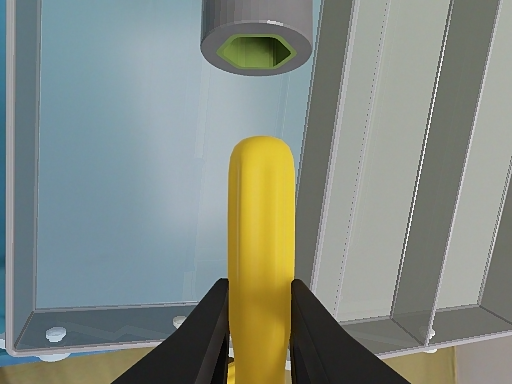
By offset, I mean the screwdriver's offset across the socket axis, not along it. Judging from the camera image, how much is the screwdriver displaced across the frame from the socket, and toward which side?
1.8 mm toward the right

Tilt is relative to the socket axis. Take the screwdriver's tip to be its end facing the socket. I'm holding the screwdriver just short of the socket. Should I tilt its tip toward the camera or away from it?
Away from the camera.

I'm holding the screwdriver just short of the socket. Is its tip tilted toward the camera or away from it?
Toward the camera.
